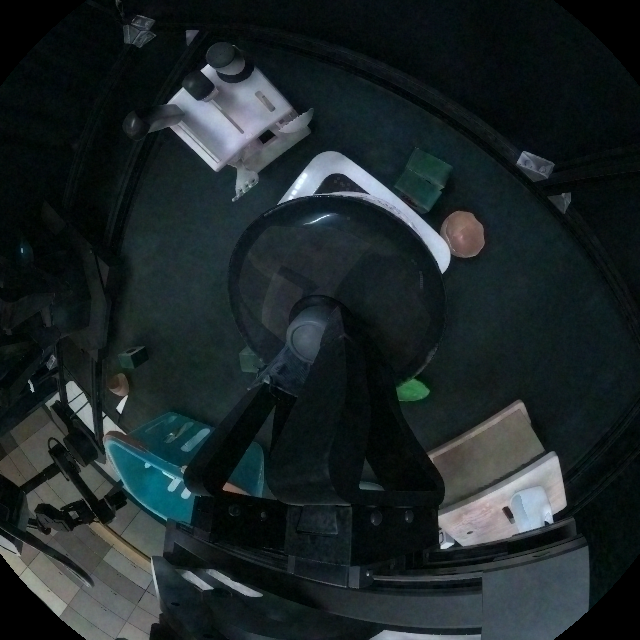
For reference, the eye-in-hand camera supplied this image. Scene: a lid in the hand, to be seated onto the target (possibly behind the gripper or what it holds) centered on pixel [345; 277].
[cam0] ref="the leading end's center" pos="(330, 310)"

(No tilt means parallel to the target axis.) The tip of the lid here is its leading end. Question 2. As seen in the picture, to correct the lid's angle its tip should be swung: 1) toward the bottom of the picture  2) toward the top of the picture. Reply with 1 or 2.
1

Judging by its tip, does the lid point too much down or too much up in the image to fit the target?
up

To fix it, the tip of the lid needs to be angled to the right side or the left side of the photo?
It needs to be angled to the left side.

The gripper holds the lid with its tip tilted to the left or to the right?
The tip is tilted to the right.

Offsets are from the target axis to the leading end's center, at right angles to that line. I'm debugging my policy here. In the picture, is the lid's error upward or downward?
Downward

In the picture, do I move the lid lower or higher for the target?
Move it higher in the picture.

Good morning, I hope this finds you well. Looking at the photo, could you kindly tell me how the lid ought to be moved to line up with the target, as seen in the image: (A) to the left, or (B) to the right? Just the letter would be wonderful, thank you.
B

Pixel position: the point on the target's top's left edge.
(264, 275)

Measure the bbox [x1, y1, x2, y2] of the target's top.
[264, 191, 430, 355]

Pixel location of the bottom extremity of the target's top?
(343, 356)

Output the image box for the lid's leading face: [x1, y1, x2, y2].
[232, 194, 447, 390]

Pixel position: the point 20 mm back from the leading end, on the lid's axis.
(319, 332)

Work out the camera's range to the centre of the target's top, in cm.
18.4 cm

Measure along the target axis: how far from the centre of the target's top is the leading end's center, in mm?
Unclear when looking along the axis: about 44 to 64 mm. A side view would settle it.

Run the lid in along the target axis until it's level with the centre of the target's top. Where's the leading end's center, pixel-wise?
(341, 290)

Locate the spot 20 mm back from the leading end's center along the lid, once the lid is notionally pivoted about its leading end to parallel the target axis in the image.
(323, 322)
